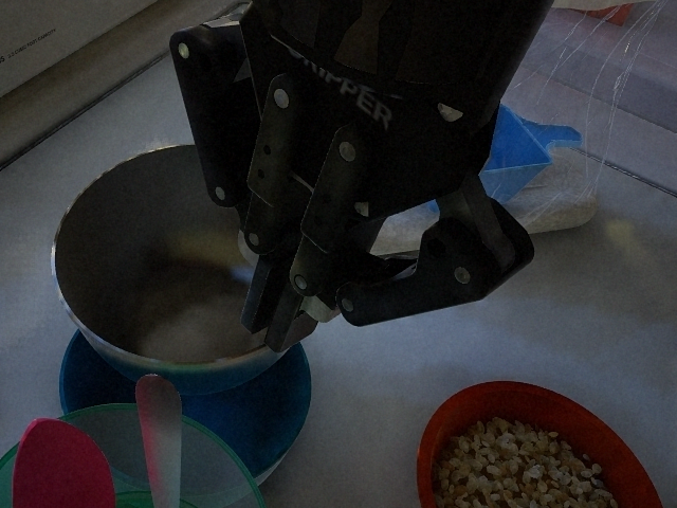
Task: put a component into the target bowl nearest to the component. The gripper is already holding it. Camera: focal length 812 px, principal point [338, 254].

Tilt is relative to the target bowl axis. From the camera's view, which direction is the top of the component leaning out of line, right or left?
Left

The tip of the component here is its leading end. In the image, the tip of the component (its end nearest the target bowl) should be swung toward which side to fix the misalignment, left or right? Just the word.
left

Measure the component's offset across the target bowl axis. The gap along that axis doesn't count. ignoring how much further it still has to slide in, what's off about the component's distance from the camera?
it's too far

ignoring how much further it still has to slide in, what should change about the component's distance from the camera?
make it closer

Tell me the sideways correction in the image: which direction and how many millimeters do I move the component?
Left, 1.5 mm

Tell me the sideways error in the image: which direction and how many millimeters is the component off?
Right, 1.5 mm

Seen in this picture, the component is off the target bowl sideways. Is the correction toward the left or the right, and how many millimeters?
Toward the left, 1.5 mm

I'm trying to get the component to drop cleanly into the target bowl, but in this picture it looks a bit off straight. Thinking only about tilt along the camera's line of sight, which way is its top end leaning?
Toward the camera

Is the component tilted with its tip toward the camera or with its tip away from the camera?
It's tilted 2.9° with its tip away from the camera.
